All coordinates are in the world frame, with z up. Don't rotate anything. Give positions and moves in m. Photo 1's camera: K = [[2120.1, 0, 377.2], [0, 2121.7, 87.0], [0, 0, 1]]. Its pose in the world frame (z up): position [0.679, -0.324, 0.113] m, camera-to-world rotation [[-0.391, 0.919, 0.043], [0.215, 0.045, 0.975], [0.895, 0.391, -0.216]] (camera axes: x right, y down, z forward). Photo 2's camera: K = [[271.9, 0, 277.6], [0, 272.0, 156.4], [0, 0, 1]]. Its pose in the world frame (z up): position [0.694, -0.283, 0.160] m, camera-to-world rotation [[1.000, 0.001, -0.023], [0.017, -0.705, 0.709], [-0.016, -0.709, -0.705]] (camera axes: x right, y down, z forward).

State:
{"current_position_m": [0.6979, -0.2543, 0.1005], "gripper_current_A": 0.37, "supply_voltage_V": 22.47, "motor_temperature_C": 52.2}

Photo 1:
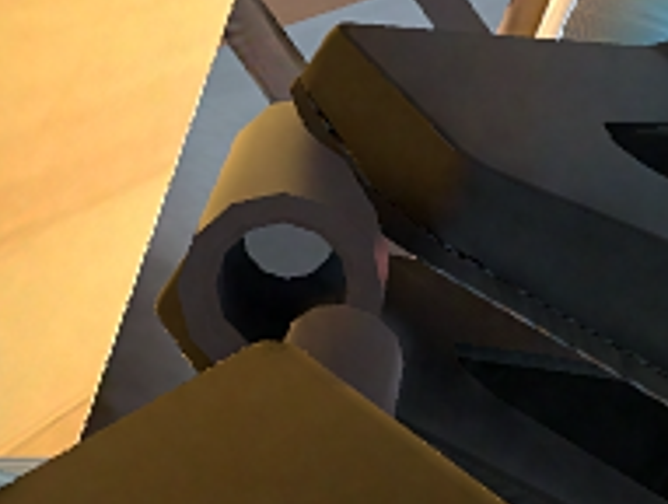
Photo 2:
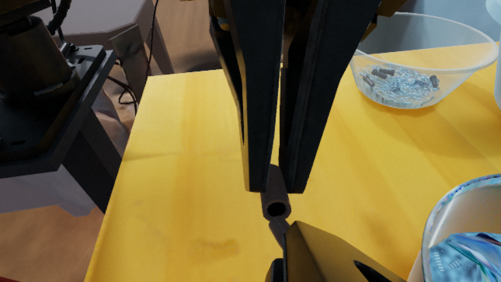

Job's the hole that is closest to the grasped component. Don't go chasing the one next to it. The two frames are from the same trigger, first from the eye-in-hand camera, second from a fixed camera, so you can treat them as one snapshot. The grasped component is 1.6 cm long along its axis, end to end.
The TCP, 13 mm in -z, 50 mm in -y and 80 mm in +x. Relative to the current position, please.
[0.0800, -0.0500, -0.0130]
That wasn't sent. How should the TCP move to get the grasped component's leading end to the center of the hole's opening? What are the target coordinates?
[0.6978, -0.2476, 0.0958]
